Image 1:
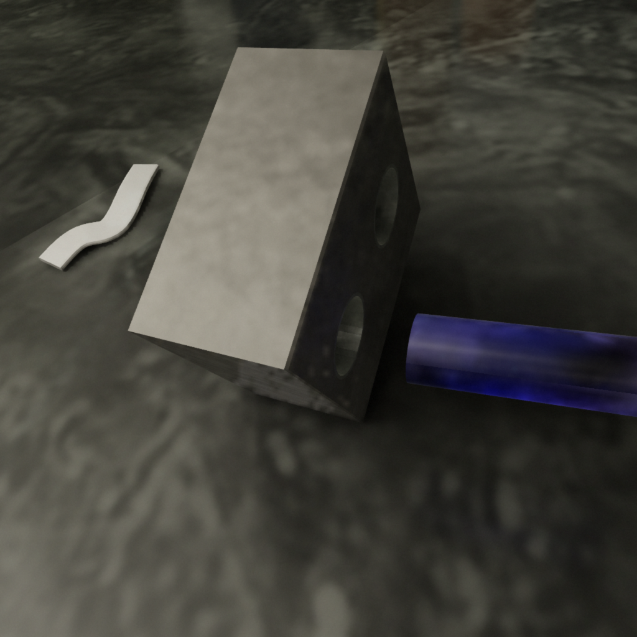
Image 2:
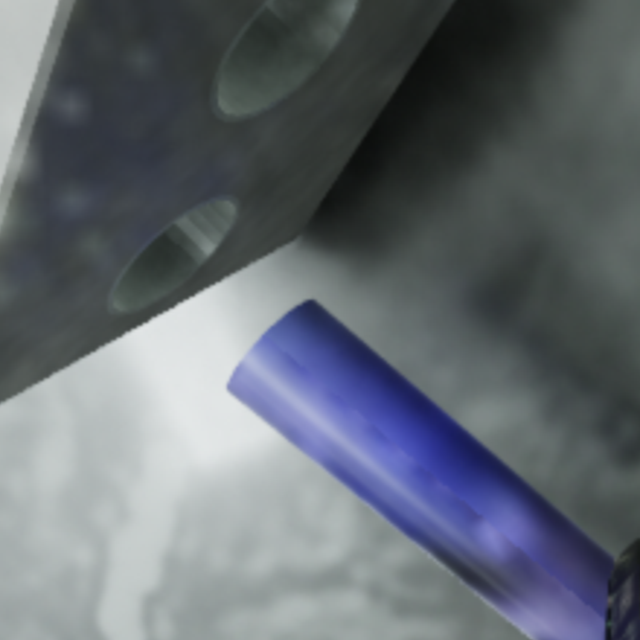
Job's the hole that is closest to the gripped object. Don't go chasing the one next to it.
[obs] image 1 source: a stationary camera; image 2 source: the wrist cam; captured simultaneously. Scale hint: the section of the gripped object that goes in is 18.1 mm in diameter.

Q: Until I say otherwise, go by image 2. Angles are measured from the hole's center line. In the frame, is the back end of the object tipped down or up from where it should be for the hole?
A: up
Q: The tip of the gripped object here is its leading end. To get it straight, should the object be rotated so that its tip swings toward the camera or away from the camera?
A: Toward the camera
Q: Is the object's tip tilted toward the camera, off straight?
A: No.
